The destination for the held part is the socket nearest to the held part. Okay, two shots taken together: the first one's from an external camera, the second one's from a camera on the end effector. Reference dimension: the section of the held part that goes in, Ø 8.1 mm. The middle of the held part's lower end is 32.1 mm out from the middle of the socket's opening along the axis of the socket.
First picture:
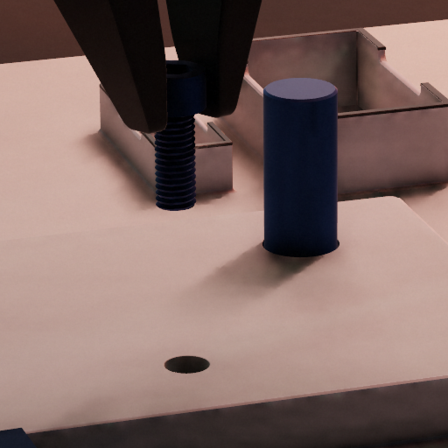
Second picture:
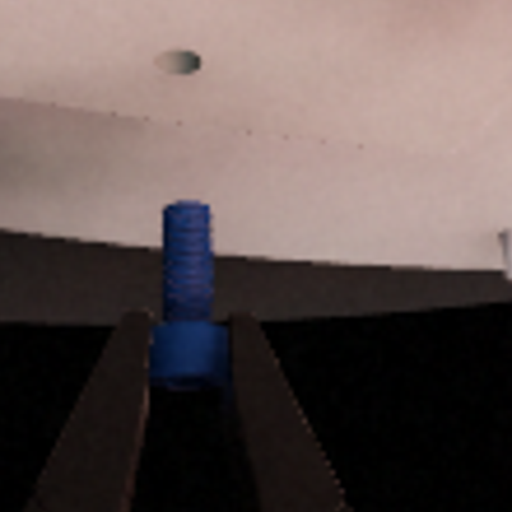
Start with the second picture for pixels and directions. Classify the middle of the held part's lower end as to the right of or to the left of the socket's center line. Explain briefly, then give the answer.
Leading end at (187, 210), socket at (177, 63)
Gap along the axis ≈ 32.1 mm
Pushed straight in, it lands at (185, 46)
Its miss has a component of 8.6 px to the right
Scale that way ≈ 5.41 px/mm
Offset = 8.6 / 5.41 = 1.6 mm
Answer: right

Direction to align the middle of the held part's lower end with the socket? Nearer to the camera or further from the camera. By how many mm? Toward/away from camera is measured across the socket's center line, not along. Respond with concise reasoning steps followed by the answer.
The second picture: leading end at (187, 210), socket at (177, 63)
The first picture: leading end at (176, 204), socket at (186, 364)
Let g be the gap along the axis, d the offset away from the second picture's camera, and s the offset to the right in the second picture
s ≈ 1.6 mm
In the second picture it looks 24.0 mm out along the axis: 0.84 g + 0.54 d = 24.0
In the first picture it looks 31.8 mm out along the axis: 0.92 g - 0.32 d + 0.21 s = 31.8
Solving: g = 32.2 mm, d = -5.7 mm
Answer: 5.7 mm further

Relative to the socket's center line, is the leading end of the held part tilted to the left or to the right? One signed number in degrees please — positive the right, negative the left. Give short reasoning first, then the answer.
Leading end at (187, 210)
20 mm back along its center line: (187, 329)
If it were straight, that would be at (187, 329)
The difference has a component of 0.3 px to the left
At about 6.58 px/mm, that's 0.3 / 6.58 = 0.0 mm
Its tail end leans asin(0.0 / 20) = 0° that way
Answer: 0

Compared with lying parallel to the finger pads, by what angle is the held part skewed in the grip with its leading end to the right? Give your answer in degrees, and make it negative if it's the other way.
-1
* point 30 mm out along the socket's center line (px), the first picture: (184, 224)
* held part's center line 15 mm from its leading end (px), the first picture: (174, 133)
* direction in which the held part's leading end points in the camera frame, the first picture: [0.00, 0.93, 0.36]
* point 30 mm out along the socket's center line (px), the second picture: (177, 211)
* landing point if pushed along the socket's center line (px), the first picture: (178, 353)
